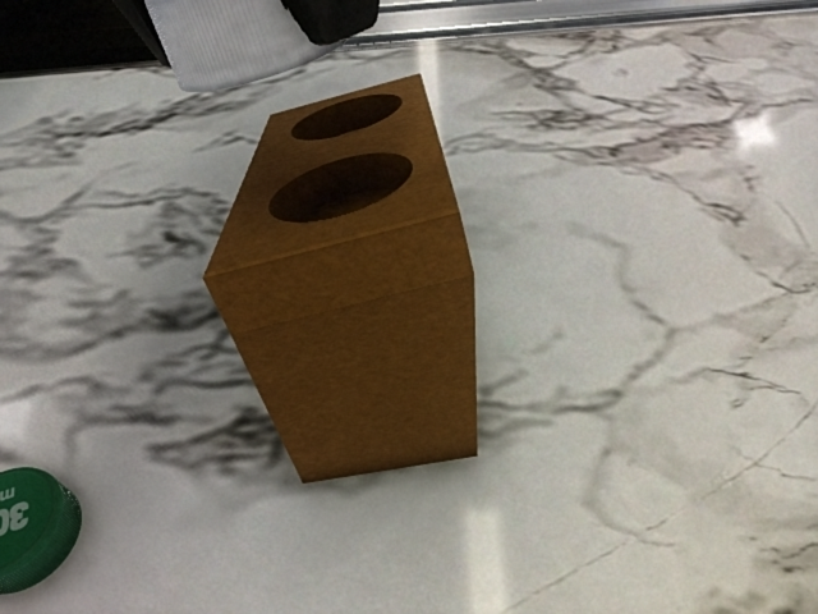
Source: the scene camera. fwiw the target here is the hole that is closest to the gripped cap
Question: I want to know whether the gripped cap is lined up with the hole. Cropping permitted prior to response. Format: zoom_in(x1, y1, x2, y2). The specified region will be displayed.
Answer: zoom_in(0, 0, 460, 460)
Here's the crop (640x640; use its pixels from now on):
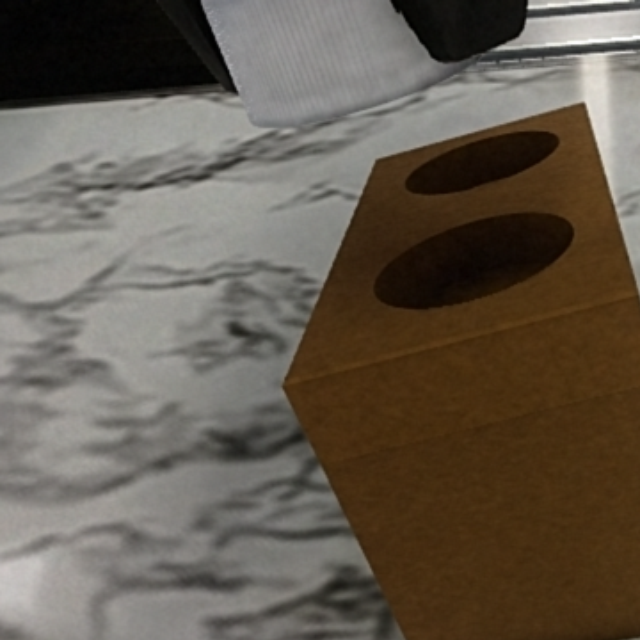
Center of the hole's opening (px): (473, 257)
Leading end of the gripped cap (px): (368, 84)
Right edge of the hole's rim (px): (571, 224)
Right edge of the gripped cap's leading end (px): (485, 47)
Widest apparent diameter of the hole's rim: 209 px
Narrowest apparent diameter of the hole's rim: 75 px
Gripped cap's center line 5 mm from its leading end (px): (354, 42)
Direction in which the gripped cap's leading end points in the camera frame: [0.24, 0.81, 0.53]
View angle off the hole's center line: 69°
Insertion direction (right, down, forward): [0.25, 0.81, 0.53]
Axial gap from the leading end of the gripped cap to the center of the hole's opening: 30.4 mm
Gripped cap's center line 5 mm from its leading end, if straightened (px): (353, 42)
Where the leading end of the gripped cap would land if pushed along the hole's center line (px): (446, 298)
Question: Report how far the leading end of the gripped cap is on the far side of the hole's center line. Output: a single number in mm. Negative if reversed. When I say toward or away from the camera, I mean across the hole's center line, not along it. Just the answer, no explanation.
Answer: -12.4
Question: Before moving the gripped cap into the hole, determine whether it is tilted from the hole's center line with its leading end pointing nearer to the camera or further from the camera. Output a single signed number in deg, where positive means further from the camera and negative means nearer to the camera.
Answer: 0
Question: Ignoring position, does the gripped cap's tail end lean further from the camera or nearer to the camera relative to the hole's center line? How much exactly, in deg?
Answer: 0°
